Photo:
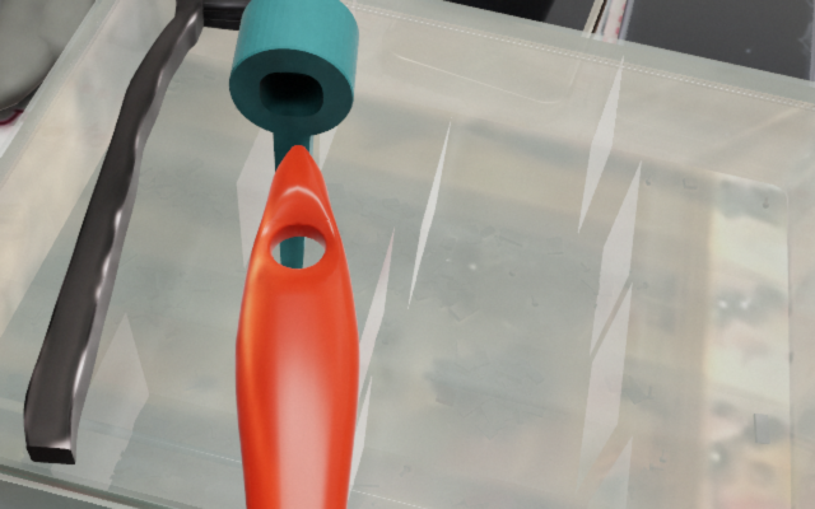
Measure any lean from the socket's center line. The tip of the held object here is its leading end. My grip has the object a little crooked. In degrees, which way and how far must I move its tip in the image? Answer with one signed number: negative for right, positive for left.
-5°
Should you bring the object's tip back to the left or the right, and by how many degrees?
The right, 5°
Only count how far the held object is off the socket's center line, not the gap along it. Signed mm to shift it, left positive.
3.1 mm
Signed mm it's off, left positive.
-3.1 mm
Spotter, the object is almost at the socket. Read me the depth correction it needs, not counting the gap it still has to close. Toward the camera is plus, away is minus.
+11.4 mm
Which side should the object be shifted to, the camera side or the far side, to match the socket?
The camera side, 11.4 mm.
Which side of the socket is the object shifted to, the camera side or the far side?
The far side, 11.4 mm.
